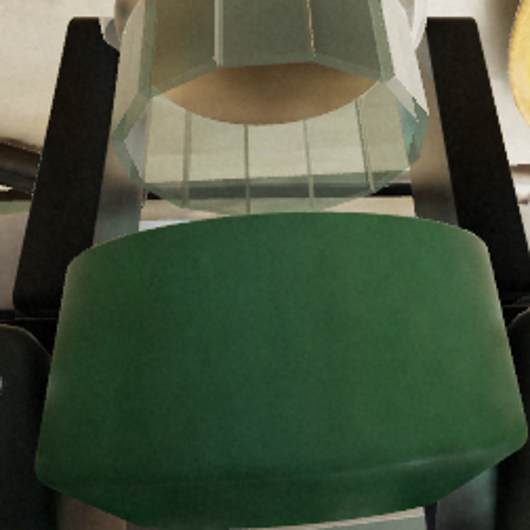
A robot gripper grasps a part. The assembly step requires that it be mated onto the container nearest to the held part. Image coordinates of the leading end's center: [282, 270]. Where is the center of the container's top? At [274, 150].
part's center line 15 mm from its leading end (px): [288, 443]
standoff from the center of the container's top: 13.6 mm
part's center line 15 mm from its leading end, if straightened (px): [292, 441]
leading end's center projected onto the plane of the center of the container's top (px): [275, 150]
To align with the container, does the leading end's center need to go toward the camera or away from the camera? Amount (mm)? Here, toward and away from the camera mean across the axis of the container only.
0.0 mm
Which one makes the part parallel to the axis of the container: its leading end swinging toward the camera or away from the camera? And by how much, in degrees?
away, 8.4 degrees
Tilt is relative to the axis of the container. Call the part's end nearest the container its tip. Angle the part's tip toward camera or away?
away
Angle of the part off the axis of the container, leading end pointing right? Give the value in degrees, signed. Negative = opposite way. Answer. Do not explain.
1.4
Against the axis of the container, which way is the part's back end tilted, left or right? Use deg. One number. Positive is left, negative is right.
1.4
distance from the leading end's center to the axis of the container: 0.2 mm
